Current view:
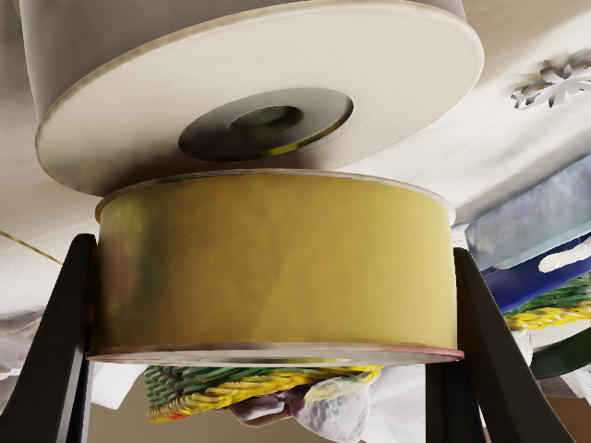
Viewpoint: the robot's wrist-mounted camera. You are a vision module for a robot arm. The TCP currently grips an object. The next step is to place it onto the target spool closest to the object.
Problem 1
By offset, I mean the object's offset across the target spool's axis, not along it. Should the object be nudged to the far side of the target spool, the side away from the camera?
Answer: No

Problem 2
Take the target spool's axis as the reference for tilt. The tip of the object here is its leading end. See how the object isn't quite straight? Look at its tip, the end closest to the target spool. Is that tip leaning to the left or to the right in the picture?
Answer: Right
